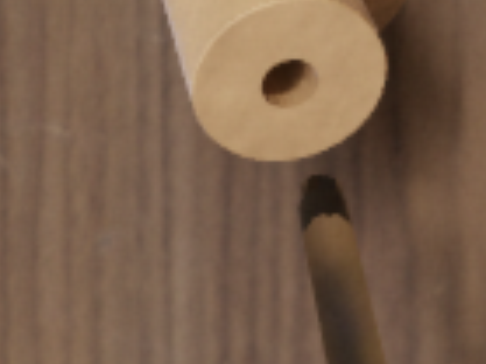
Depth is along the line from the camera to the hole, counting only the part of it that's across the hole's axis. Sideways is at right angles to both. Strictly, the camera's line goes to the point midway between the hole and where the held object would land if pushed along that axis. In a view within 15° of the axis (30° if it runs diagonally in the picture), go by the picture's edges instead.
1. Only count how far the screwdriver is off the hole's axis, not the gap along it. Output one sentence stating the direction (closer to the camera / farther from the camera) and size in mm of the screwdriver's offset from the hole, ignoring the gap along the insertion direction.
The screwdriver is 10 mm farther from the camera.
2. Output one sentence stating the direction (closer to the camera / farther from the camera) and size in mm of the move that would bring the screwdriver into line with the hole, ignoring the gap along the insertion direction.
Move it 10 mm closer to the camera.
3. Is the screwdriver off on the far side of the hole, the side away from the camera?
Yes
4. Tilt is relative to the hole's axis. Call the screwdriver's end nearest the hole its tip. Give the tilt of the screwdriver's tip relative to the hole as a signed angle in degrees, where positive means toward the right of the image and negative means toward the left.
+4.2°
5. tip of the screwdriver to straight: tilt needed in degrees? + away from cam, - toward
-8.5°
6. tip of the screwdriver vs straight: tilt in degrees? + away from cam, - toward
+8.5°
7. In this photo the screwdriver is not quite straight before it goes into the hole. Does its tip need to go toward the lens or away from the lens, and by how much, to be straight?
Toward the lens, 8.5°
